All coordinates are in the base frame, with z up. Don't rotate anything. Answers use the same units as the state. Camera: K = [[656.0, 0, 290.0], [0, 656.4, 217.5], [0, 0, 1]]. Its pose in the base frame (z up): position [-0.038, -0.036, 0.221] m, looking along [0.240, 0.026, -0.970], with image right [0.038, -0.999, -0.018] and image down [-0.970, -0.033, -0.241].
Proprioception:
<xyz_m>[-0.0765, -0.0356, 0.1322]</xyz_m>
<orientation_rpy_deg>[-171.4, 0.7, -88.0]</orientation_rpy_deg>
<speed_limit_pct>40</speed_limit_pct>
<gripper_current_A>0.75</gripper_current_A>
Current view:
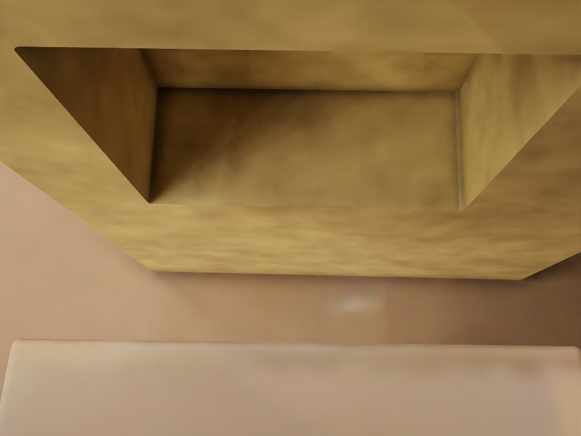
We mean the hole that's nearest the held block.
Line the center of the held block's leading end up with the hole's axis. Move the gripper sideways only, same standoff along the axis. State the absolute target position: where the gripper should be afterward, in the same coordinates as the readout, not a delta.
[-0.0765, -0.0362, 0.1361]
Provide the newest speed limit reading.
40%
